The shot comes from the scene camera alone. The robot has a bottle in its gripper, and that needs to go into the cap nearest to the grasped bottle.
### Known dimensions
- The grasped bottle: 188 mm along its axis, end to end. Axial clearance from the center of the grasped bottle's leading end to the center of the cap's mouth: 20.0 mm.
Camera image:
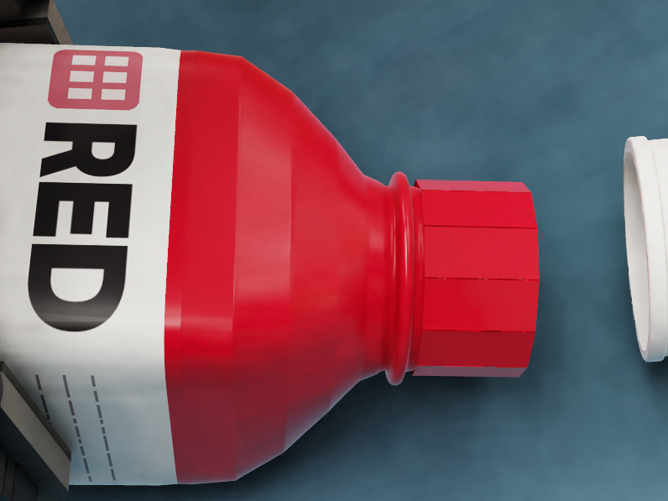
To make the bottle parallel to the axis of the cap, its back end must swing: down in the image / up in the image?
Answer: down
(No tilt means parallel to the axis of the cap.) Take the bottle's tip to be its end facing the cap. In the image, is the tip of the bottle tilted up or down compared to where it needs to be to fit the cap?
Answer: down
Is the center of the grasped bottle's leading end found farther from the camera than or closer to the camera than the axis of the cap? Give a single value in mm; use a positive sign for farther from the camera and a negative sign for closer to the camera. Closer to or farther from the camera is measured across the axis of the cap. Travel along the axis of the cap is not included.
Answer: -1.9
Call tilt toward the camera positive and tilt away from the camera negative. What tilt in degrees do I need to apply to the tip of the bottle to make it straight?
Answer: +10°
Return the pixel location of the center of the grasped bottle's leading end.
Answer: (520, 279)
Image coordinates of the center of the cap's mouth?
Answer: (635, 250)
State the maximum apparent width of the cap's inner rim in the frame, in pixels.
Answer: 202 px
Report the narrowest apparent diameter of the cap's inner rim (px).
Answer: 19 px
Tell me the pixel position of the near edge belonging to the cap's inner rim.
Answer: (646, 248)
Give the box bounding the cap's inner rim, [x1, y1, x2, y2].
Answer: [624, 150, 648, 350]
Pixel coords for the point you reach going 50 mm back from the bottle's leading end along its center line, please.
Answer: (228, 274)
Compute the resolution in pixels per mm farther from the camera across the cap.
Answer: 0.5
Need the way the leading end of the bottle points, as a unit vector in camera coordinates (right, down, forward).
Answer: [1.00, 0.02, 0.07]
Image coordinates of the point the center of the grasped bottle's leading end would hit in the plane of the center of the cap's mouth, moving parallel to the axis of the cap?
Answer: (638, 270)
